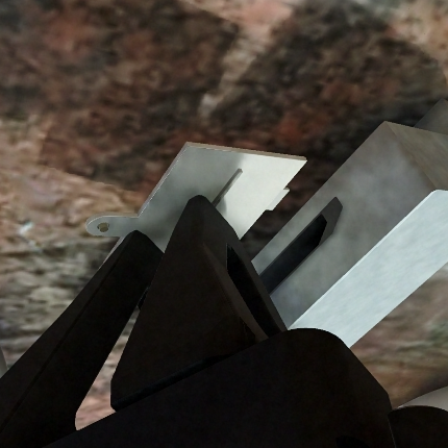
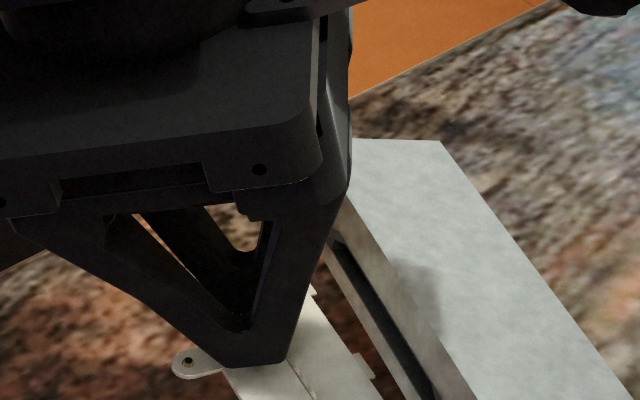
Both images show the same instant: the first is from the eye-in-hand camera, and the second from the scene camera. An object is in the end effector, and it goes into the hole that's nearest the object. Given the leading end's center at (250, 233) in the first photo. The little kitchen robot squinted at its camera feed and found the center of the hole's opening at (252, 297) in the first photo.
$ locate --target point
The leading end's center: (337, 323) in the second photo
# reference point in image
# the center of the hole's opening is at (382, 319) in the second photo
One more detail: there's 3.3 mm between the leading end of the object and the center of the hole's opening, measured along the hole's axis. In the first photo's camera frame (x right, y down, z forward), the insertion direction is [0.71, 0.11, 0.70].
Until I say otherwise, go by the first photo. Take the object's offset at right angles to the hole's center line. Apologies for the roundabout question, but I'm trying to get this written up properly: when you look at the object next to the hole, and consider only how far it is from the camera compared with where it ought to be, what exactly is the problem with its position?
It's too close to the camera

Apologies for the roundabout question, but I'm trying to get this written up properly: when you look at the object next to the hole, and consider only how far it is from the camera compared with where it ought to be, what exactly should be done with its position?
Move it farther from the camera

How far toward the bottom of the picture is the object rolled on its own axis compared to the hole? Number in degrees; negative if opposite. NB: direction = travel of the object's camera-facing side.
+4

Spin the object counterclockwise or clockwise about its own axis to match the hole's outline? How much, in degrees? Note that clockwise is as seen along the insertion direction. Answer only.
counterclockwise, 4°

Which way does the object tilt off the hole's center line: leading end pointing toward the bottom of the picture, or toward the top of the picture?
down

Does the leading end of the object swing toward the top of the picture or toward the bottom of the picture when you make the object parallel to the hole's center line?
up

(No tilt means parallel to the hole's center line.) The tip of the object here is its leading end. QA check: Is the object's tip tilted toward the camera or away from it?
The tip is tilted 12° toward the camera.

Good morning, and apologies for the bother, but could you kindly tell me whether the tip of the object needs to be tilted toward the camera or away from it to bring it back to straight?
Away
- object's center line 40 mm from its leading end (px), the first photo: (103, 224)
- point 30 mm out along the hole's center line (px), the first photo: (161, 301)
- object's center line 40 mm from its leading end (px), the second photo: (188, 364)
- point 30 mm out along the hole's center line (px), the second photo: (265, 323)
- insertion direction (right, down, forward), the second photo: [0.89, 0.01, 0.46]
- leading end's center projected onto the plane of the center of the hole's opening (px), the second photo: (349, 322)
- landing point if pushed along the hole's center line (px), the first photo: (259, 233)

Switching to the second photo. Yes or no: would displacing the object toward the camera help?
Yes
